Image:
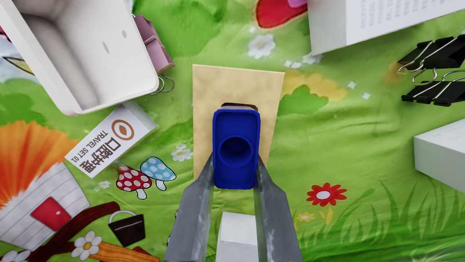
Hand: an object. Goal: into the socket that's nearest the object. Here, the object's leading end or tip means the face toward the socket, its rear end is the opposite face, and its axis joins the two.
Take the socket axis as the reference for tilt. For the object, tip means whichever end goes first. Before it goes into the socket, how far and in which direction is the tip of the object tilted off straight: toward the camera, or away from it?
4° away from the camera

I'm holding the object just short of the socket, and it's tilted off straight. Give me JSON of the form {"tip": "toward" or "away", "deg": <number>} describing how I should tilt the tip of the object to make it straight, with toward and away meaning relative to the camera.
{"tip": "toward", "deg": 4}

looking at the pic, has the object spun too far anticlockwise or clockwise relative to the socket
anticlockwise

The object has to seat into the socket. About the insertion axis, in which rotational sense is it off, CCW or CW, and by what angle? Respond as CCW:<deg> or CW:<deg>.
CCW:3

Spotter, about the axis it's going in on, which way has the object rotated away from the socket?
Counterclockwise
